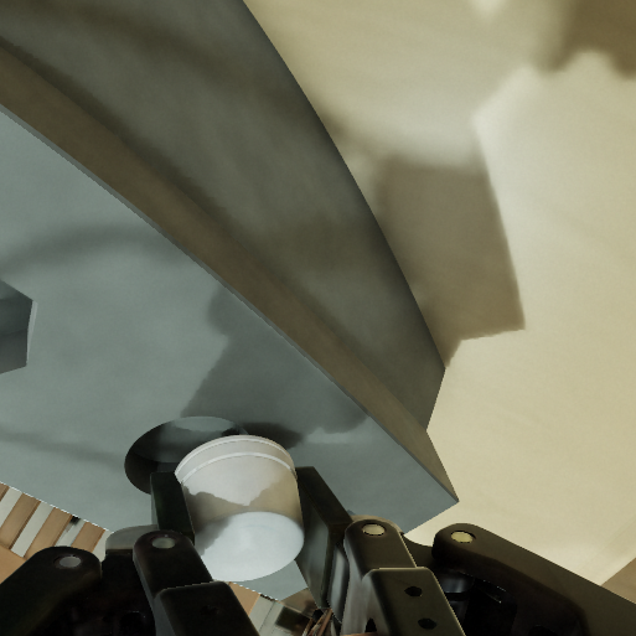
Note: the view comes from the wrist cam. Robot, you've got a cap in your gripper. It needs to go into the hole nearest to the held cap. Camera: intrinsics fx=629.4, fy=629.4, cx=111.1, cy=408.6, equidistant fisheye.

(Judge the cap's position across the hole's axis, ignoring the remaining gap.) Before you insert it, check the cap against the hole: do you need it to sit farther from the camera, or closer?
Farther
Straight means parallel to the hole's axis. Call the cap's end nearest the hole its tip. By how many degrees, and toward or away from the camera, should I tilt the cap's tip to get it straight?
6.4 degrees, toward the camera.
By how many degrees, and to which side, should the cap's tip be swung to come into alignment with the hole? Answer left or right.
2.3 degrees, left
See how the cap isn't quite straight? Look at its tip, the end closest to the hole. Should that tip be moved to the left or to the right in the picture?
Left
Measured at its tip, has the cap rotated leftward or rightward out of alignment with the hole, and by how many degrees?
Rightward, 2.3°
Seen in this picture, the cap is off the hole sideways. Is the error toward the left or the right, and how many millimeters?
Toward the right, 10.6 mm
